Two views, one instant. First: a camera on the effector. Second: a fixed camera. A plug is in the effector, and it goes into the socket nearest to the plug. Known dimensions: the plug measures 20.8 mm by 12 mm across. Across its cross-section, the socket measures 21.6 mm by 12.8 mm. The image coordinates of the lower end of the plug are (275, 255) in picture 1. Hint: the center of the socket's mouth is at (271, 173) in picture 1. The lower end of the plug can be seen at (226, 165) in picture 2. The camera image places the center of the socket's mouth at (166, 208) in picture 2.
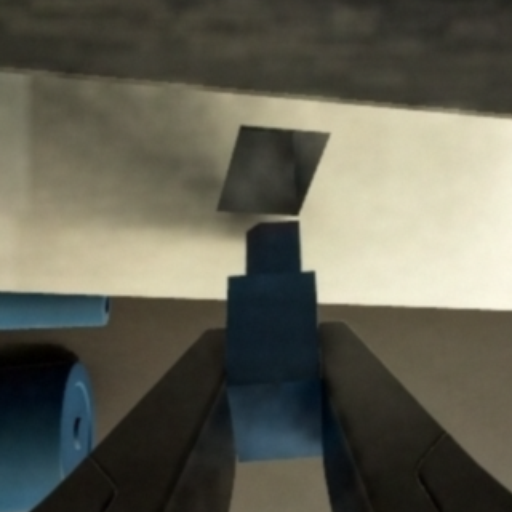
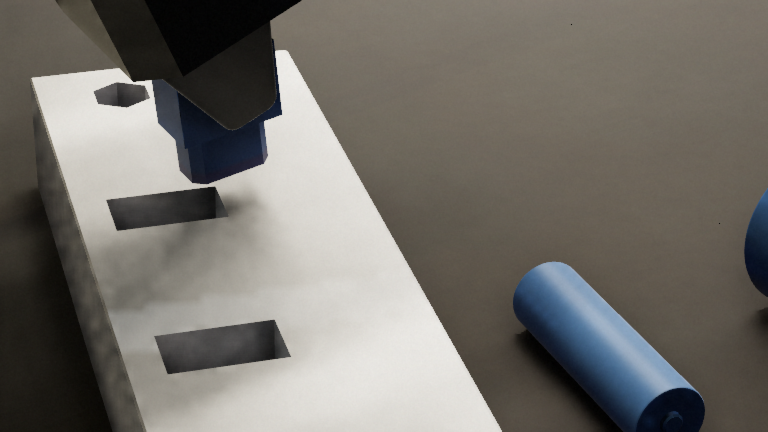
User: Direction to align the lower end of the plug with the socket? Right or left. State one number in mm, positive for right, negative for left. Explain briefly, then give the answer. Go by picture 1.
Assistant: Leading end at (275, 255), socket at (271, 173)
Gap along the axis ≈ 6.2 mm
Pushed straight in, it lands at (273, 220)
Its miss has a component of 0.5 px right
Scale that way ≈ 6.65 px/mm
Offset = 0.5 / 6.65 = 0.1 mm
Answer: -0.1
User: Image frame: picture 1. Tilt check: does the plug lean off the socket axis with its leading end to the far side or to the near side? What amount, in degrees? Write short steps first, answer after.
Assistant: Leading end at (275, 255)
20 mm back along its center line: (276, 376)
If it were straight, that would be at (281, 382)
The difference has a component of 6.3 px to the near side
At about 3.01 px/mm, that's 6.3 / 3.01 = 2.1 mm
Its tail end leans asin(2.1 / 20) = 6° that way, so its leading end points to the far side
Answer: Far side, 6 degrees
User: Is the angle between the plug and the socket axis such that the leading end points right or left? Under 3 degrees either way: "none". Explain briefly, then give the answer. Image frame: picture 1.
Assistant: Leading end at (275, 255)
20 mm back along its center line: (276, 376)
If it were straight, that would be at (281, 382)
The difference has a component of 4.2 px left
At about 7.31 px/mm, that's 4.2 / 7.31 = 0.6 mm
Its tail end leans asin(0.6 / 20) = 2° that way, so its leading end points right
Answer: none
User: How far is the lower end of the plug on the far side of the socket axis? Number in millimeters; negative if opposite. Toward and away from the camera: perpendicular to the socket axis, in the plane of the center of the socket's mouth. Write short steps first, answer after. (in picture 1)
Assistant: Picture 1: leading end at (275, 255), socket at (271, 173)
Picture 2: leading end at (226, 165), socket at (166, 208)
Let g be the gap along the axis, d the offset away from picture 1's camera, and s the offset to the right in picture 1
s ≈ 0.1 mm
In picture 1 it looks 12.4 mm out along the axis: 0.82 g + 0.57 d = 12.4
In picture 2 it looks 11.8 mm across the axis (right is positive): 0.93 d - 0.38 s = 11.8
Solving: g = 6.3 mm, d = 12.7 mm
Answer: 12.7
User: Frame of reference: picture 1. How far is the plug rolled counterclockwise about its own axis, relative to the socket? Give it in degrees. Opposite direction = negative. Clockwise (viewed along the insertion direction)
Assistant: 15
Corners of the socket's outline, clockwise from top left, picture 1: (240, 125), (331, 132), (298, 216), (216, 211)
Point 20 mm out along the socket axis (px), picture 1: (277, 298)
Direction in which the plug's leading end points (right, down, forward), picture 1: [-0.07, -0.68, 0.73]
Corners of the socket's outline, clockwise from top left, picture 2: (105, 199), (215, 186), (228, 216), (116, 230)
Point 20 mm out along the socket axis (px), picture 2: (162, 115)
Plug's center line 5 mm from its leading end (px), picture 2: (223, 143)
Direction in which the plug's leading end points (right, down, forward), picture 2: [0.07, 0.83, 0.55]
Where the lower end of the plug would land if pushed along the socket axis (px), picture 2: (227, 193)
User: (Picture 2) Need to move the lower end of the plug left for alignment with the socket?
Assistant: Yes
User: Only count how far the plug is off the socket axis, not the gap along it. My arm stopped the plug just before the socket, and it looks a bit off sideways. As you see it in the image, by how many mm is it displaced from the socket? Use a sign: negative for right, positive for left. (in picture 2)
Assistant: -11.7 mm
